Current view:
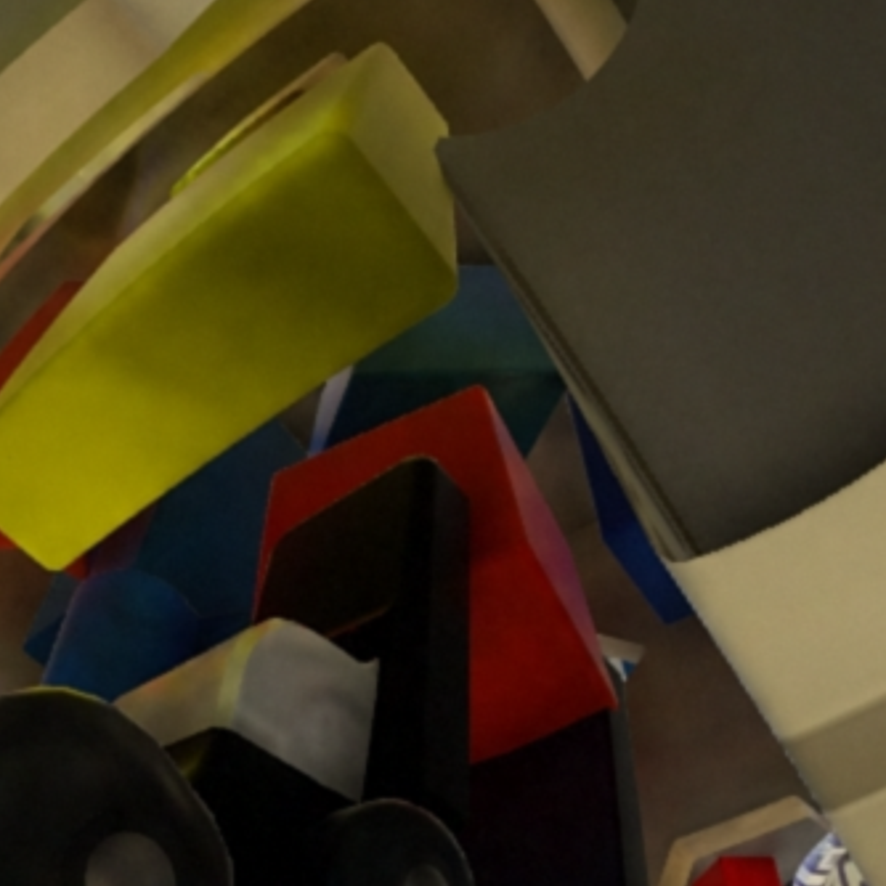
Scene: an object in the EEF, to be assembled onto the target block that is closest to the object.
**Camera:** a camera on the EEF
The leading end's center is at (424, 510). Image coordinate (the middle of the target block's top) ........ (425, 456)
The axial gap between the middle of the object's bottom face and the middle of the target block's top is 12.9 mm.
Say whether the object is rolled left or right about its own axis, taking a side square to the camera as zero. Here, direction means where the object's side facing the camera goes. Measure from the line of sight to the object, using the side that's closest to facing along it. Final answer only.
left

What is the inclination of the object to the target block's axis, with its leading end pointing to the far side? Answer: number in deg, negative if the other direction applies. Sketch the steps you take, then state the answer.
If it were straight, the object would be seen about 39° from end-on
It's seen about 39° from end-on
Its tail end leans 39 - 39 = 0°
So: 0

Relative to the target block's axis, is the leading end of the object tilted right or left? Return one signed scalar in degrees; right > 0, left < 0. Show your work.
Leading end at (424, 510)
10 mm back along its center line: (423, 562)
If it were straight, that would be at (424, 561)
The difference has a component of 1.0 px left
At about 8.16 px/mm, that's 1.0 / 8.16 = 0.1 mm
Its tail end leans asin(0.1 / 10) = 1° that way, so its leading end points right
So: 1

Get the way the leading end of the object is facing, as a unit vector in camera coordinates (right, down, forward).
[-0.04, -0.66, 0.75]

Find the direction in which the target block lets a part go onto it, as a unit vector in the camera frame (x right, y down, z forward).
[-0.05, -0.66, 0.75]

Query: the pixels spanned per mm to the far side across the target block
5.6

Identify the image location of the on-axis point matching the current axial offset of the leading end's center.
(424, 512)

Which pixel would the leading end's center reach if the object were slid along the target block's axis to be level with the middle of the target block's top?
(424, 454)

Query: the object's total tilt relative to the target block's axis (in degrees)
1
